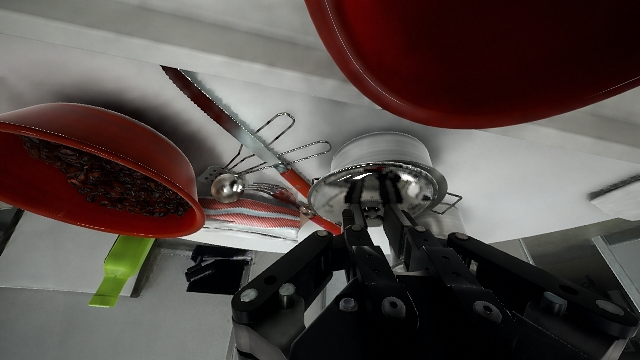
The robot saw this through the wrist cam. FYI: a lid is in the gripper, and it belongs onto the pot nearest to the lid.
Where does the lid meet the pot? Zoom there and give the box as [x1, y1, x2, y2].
[240, 30, 530, 320]
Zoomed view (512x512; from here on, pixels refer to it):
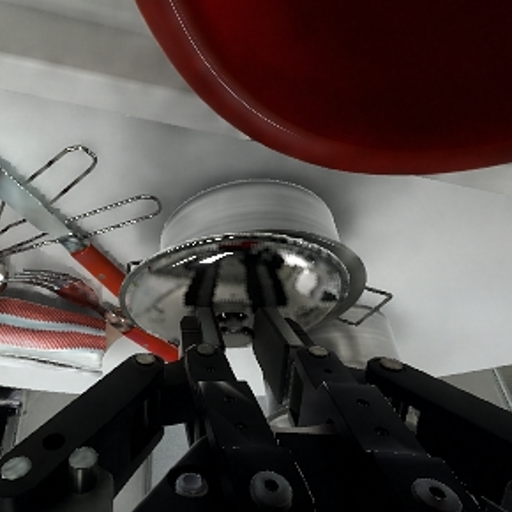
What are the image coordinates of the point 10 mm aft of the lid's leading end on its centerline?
(230, 319)
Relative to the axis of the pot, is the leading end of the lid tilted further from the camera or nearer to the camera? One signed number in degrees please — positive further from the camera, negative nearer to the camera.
-1
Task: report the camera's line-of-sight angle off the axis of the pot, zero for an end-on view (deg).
61
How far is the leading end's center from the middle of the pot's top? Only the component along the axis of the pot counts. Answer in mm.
9.2 mm
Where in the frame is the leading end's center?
(228, 298)
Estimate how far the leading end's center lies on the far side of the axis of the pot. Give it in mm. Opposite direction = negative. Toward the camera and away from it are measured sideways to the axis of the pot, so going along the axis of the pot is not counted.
-19.1
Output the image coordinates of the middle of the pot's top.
(251, 299)
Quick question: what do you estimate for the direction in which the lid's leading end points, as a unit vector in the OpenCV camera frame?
[0.03, -0.83, 0.56]
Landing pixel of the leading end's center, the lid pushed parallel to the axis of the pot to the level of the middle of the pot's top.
(226, 281)
